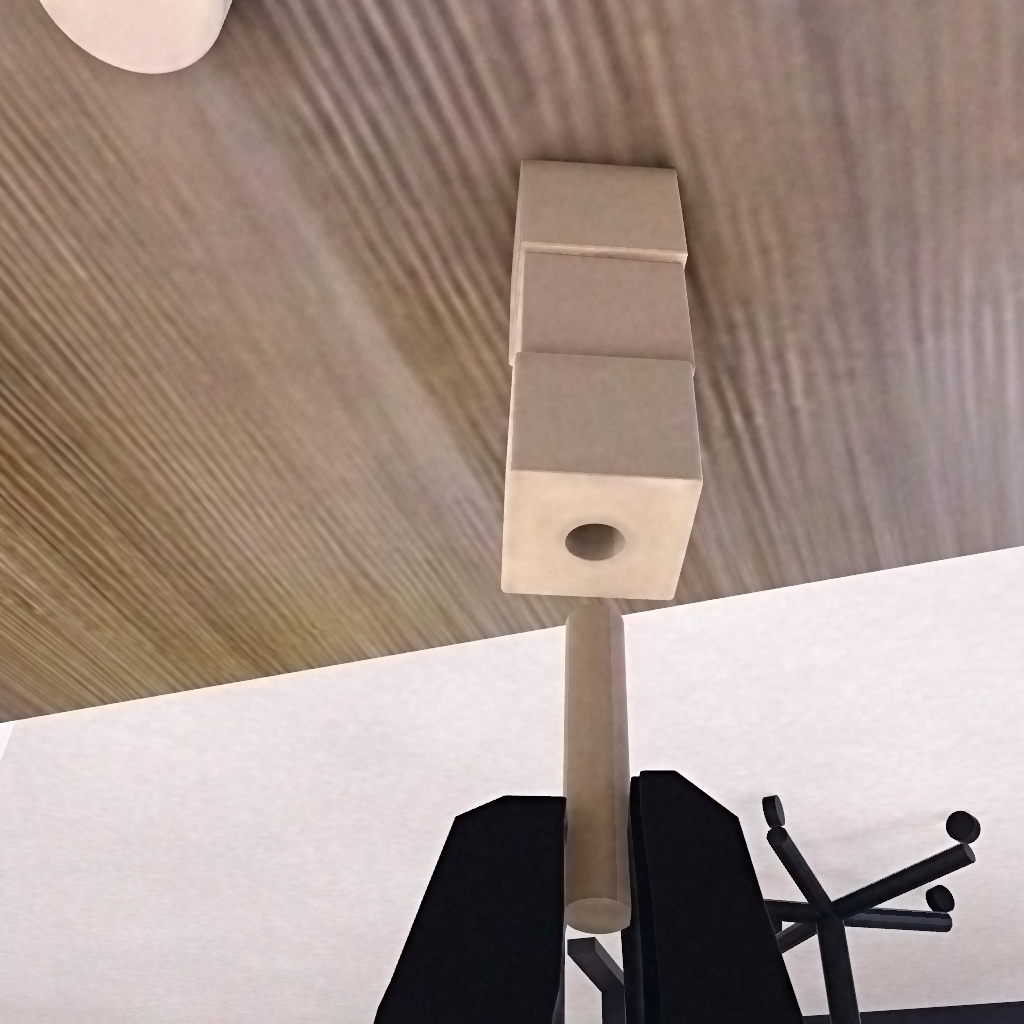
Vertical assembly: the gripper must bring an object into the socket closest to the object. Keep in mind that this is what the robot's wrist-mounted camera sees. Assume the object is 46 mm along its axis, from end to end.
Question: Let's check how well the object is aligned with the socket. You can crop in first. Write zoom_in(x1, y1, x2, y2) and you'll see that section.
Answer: zoom_in(400, 390, 760, 750)
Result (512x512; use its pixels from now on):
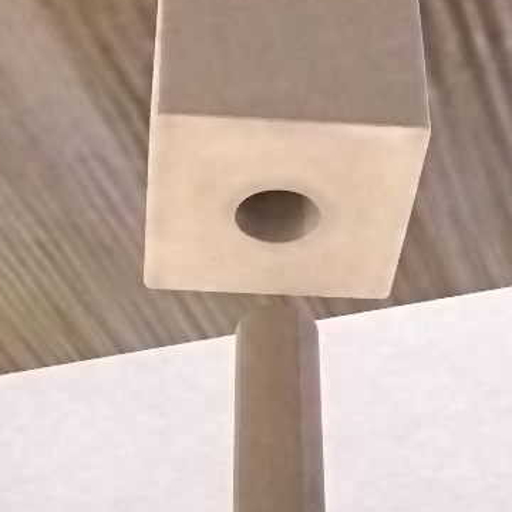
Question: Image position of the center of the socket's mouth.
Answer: (277, 217)
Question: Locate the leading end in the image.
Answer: (277, 330)
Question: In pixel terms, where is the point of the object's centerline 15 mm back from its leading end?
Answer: (278, 444)
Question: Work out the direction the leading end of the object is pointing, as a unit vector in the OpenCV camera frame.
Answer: [0.05, -0.66, 0.75]
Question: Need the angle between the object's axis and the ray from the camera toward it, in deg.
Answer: 47.2
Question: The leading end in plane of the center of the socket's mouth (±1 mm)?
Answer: No
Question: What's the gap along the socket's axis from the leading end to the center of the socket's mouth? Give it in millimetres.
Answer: 15.2 mm
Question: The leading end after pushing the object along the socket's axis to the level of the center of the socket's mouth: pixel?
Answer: (273, 216)
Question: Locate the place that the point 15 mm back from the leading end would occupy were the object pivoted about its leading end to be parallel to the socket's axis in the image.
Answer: (280, 457)
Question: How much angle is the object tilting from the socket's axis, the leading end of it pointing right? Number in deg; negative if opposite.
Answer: 0.8
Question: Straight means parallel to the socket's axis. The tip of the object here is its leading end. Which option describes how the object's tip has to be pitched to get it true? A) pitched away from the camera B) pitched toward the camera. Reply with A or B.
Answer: B
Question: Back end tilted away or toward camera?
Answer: toward
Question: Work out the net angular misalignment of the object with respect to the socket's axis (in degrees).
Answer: 8.6
